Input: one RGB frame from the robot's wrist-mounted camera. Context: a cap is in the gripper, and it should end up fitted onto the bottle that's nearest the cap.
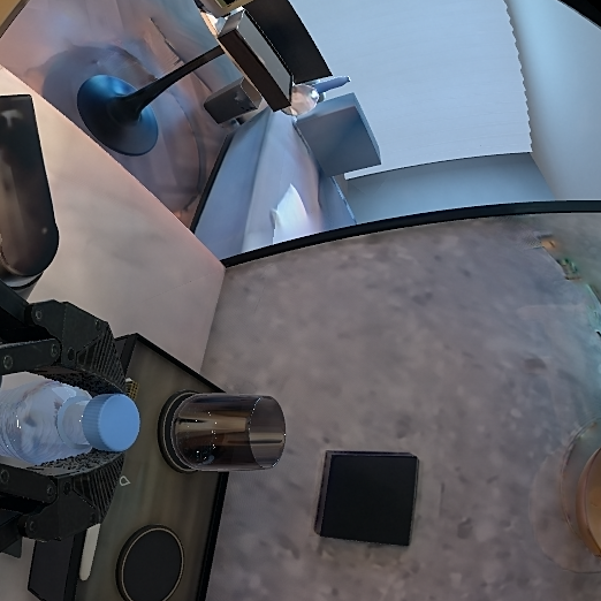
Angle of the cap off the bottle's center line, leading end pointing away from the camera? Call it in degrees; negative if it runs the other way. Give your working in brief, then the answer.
If it were straight, the cap would be seen about 35° from end-on
It's seen about 40° from end-on
Its back end leans 40 - 35 = 5° away from the camera, so its leading end points towards the camera
So: -5

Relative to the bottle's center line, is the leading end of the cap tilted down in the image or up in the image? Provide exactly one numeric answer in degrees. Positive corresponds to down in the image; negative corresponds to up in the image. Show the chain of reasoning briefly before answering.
Leading end at [103, 422]
10 mm back along its center line: [115, 422]
If it were straight, that would be at [114, 422]
The difference has a component of 0.4 px down in the image
At about 1.92 px/mm, that's 0.4 / 1.92 = 0.2 mm
Its back end leans asin(0.2 / 10) = 1° that way, so its leading end points up in the image
So: -1

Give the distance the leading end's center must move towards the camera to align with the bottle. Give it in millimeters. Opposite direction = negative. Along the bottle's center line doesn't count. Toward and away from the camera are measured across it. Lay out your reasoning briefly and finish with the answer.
Leading end at [103, 422], bottle at [89, 422]
Gap along the axis ≈ 15.2 mm
Pushed straight on, it lands at [89, 422]
Its miss has a component of 0.4 px towards the camera
Scale that way ≈ 1.44 px/mm
Offset = 0.4 / 1.44 = 0.3 mm
So: -0.3

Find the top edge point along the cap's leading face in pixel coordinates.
[103, 394]

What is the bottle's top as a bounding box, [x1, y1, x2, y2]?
[70, 400, 107, 444]

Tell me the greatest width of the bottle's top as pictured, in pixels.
44 px

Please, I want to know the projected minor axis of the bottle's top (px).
36 px

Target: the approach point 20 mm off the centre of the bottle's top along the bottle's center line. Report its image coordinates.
[109, 422]

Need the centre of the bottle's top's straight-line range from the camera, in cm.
21.9 cm

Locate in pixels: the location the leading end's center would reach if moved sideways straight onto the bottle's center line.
[104, 422]
